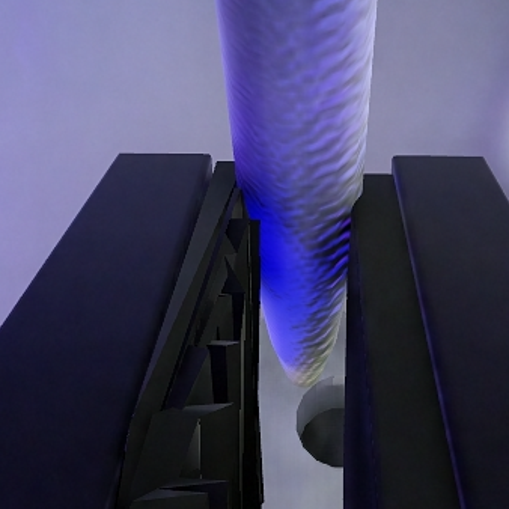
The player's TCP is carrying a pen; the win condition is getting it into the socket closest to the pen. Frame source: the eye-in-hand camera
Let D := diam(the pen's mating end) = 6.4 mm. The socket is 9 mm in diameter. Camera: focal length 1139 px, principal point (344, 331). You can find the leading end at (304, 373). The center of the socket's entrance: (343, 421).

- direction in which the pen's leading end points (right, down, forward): [-0.03, 0.39, 0.92]

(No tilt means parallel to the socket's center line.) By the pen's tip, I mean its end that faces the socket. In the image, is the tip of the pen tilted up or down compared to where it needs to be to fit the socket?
down

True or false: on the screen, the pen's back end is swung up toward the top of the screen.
True

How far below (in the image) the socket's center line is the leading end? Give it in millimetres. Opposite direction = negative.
-4

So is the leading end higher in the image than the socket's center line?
yes

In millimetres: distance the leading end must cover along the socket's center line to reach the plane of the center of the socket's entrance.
Can't tell exactly when looking along the axis: probably 0 to 5 mm. A side view would help.
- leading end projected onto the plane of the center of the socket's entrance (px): (304, 382)
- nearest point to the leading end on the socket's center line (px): (343, 413)
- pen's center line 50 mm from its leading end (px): (299, 35)
